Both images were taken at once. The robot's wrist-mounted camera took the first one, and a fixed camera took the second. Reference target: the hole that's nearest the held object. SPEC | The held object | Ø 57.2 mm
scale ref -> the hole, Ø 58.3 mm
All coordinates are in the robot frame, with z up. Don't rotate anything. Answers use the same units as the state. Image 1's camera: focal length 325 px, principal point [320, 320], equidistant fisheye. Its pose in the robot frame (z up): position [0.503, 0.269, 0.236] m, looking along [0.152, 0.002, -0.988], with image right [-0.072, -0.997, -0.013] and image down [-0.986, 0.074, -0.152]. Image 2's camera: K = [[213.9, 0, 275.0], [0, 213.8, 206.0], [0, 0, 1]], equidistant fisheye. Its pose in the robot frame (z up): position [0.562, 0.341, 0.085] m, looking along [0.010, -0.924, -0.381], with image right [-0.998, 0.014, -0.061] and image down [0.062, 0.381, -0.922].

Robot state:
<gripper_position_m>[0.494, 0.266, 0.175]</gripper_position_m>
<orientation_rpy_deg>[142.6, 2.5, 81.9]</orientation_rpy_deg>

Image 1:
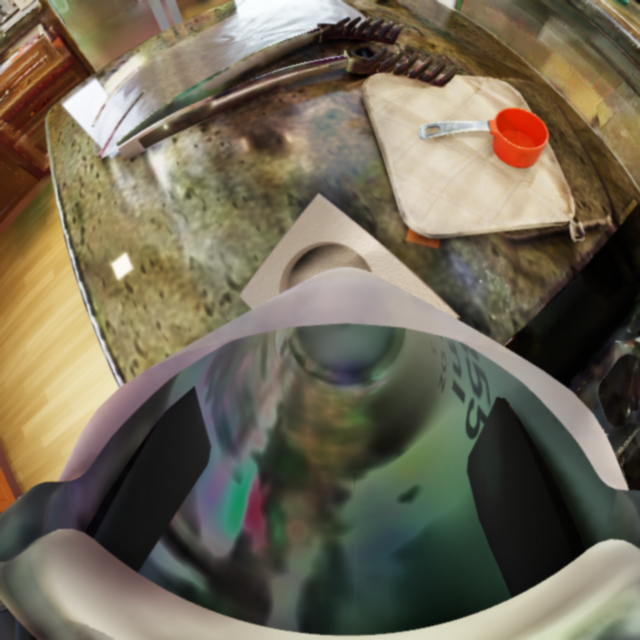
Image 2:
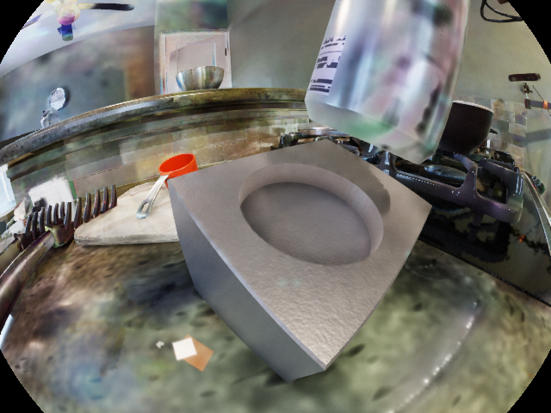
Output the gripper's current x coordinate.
0.494
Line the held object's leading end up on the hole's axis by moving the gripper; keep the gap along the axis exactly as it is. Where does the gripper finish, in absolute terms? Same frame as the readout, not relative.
[0.512, 0.281, 0.174]
